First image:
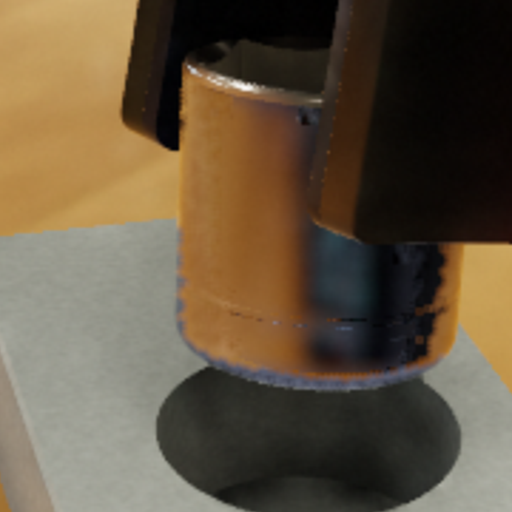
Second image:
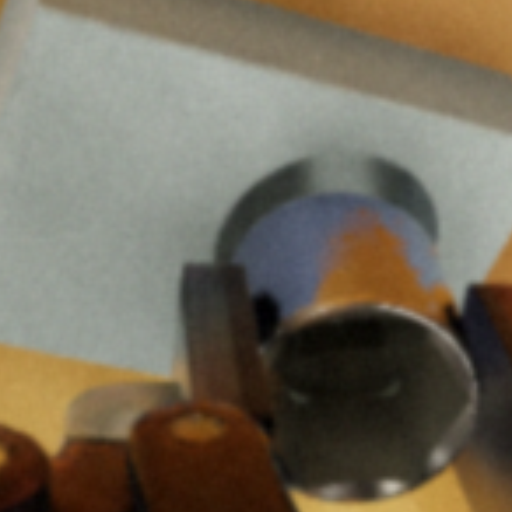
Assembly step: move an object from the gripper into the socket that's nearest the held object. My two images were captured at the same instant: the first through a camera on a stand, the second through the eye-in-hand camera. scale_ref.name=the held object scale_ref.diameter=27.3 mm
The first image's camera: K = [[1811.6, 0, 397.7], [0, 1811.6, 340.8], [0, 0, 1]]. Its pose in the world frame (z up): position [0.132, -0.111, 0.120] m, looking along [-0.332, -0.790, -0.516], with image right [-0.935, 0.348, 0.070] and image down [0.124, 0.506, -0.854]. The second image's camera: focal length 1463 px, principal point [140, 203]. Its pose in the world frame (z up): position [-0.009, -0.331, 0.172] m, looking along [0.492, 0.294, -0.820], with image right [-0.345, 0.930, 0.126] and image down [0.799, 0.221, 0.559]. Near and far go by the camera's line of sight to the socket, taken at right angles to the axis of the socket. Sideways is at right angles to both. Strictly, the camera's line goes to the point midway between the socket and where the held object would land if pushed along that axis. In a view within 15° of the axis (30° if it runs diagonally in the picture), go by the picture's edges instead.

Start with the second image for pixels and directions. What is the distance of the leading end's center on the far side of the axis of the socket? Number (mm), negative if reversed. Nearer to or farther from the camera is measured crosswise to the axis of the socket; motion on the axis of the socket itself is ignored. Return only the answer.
-1.7
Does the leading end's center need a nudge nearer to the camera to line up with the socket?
No
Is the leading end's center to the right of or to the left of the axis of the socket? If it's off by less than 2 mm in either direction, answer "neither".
neither
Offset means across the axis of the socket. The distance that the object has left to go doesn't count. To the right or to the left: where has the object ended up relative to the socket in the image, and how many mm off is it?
To the left, 0.8 mm
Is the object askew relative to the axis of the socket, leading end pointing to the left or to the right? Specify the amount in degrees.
Right, 5 degrees
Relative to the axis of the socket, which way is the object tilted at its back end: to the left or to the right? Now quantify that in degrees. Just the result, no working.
Left, 5 degrees
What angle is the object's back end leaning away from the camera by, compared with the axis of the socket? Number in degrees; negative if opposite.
-10
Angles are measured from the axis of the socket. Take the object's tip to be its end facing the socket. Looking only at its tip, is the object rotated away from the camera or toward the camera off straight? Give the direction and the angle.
Away from the camera, 10°
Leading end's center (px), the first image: [314, 345]
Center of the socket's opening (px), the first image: [309, 428]
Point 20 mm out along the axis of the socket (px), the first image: [319, 249]
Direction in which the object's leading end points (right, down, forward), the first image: [-0.07, 0.94, 0.35]
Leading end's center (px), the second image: [332, 281]
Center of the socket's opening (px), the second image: [326, 249]
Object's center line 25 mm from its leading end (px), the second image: [355, 394]
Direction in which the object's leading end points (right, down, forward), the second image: [0.01, -0.46, 0.89]
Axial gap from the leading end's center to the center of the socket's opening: 8.5 mm
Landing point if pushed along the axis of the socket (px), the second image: [317, 242]
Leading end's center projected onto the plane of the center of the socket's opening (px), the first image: [310, 417]
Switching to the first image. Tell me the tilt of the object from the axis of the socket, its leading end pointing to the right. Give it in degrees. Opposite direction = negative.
0
